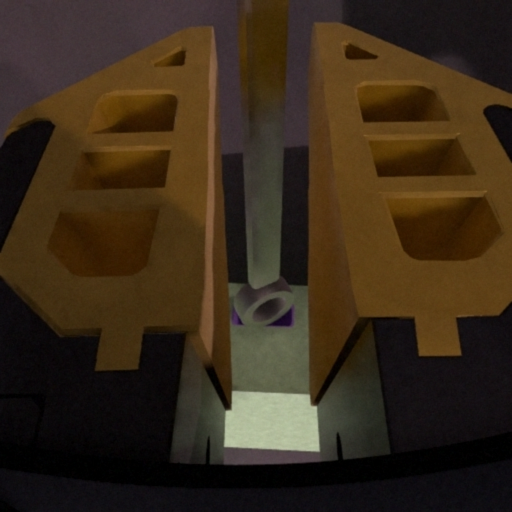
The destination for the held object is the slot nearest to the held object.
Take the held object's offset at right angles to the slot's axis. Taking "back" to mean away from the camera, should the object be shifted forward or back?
back
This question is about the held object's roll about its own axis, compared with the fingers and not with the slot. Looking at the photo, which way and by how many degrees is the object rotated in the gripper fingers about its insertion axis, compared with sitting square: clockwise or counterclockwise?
counterclockwise, 25°
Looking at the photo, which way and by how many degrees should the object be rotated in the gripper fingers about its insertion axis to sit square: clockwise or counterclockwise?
clockwise, 25°
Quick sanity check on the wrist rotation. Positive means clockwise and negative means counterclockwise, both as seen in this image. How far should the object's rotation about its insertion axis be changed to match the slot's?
29°
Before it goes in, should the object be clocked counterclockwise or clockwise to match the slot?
clockwise
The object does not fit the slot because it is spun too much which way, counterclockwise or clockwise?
counterclockwise
